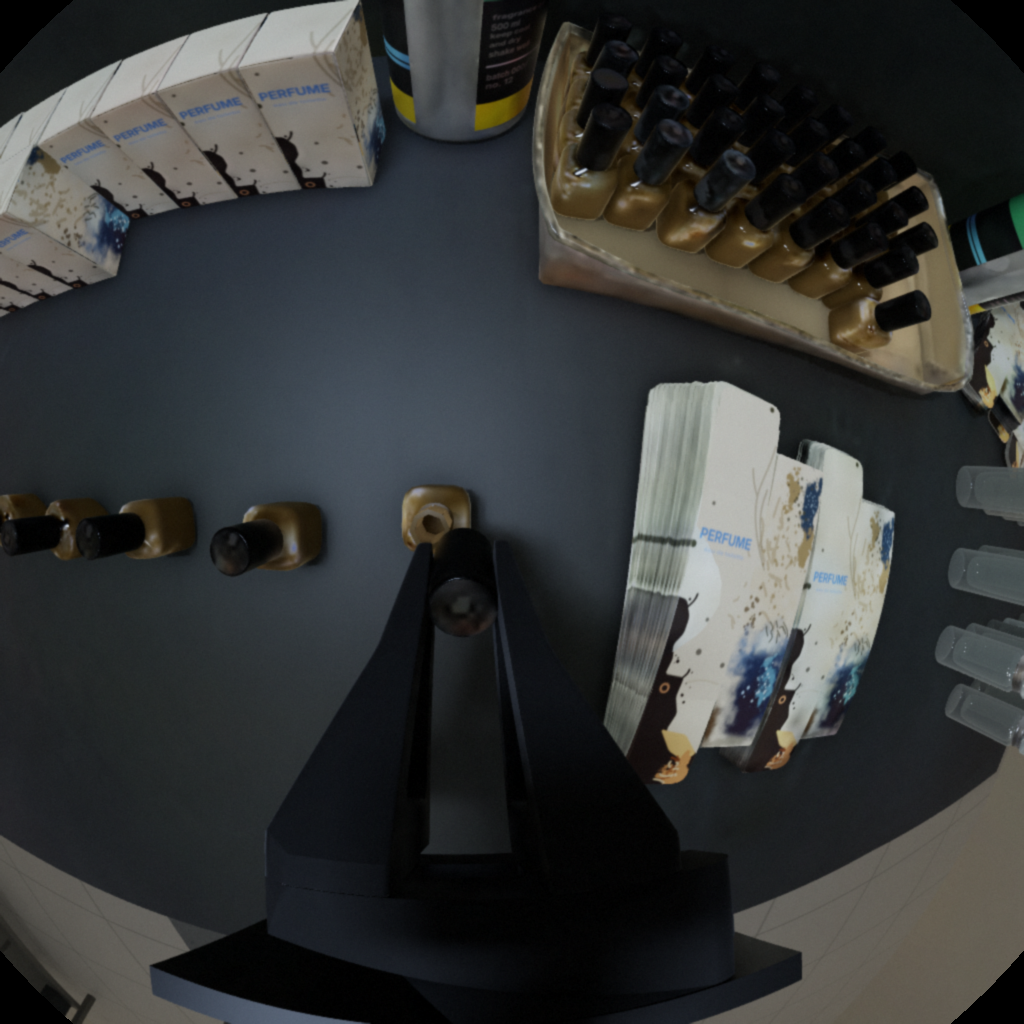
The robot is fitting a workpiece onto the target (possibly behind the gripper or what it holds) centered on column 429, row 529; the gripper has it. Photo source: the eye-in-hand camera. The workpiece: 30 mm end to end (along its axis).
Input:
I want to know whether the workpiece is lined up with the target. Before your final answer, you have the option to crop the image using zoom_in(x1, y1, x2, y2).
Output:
zoom_in(380, 440, 560, 620)
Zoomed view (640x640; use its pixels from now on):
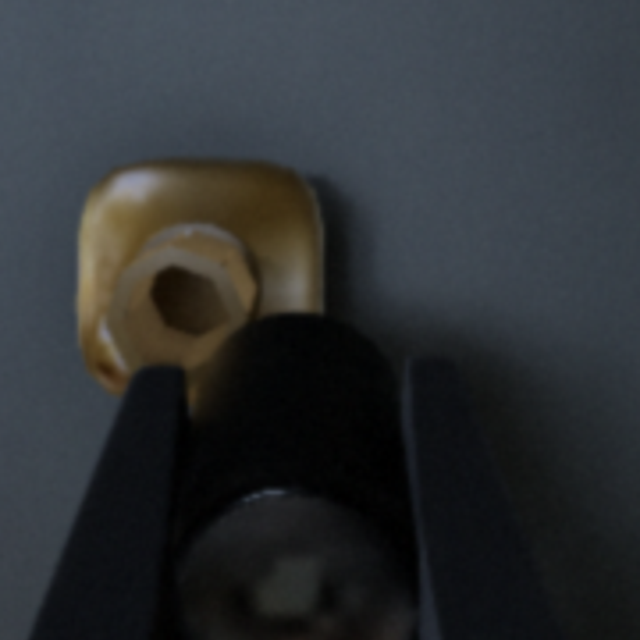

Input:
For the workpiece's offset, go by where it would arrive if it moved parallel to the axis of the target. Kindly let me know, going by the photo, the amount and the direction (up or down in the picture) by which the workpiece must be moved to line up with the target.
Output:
Up, 5 mm

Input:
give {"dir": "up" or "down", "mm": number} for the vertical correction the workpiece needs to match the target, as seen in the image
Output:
{"dir": "up", "mm": 5}

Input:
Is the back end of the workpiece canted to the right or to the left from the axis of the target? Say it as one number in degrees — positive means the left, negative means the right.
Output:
0.3

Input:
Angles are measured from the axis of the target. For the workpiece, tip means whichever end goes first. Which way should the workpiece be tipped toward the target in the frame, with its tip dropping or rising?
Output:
dropping
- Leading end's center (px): (297, 404)
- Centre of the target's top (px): (174, 319)
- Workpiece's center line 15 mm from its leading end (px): (296, 491)
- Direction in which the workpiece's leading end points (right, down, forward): [-0.09, -0.31, 0.95]

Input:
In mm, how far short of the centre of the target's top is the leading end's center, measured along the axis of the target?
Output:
Can't tell exactly when looking along the axis: probably 2 to 17 mm. A look from the side would settle it.
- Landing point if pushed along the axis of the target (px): (298, 383)
